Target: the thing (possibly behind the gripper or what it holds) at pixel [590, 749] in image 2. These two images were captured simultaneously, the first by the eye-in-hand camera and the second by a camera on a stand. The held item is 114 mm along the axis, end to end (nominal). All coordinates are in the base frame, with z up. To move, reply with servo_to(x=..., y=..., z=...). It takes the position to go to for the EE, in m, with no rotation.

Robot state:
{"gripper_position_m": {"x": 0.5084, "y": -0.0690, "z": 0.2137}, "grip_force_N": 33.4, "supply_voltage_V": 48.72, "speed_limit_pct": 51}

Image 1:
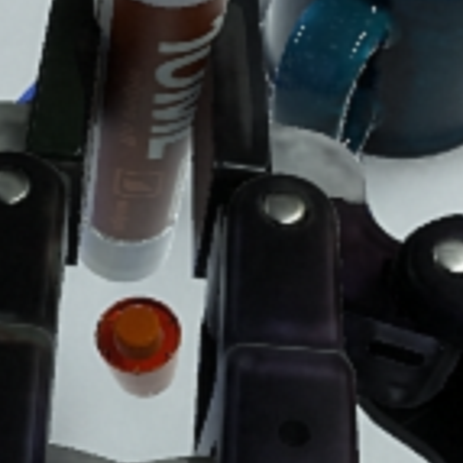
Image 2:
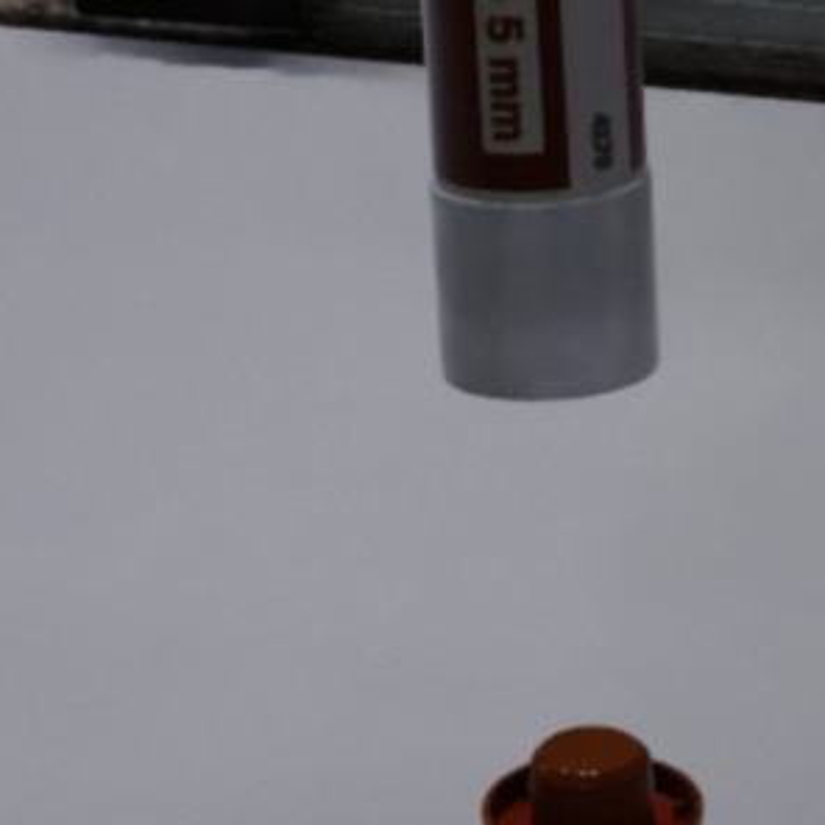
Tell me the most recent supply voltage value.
48.72 V
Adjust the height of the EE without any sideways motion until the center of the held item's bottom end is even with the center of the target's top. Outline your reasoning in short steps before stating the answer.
Now at {"x": 0.5084, "y": -0.0690, "z": 0.2137}
Move by {"x": 0.0000, "y": 0.0000, "z": -0.0361}
x: 0.5084 + 0.0000 = 0.5084
y: -0.0690 + 0.0000 = -0.0690
z: 0.2137 - 0.0361 = 0.1776
Answer: servo_to(x=0.5084, y=-0.0690, z=0.1776)
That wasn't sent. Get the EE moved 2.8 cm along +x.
servo_to(x=0.5364, y=-0.0690, z=0.2137)
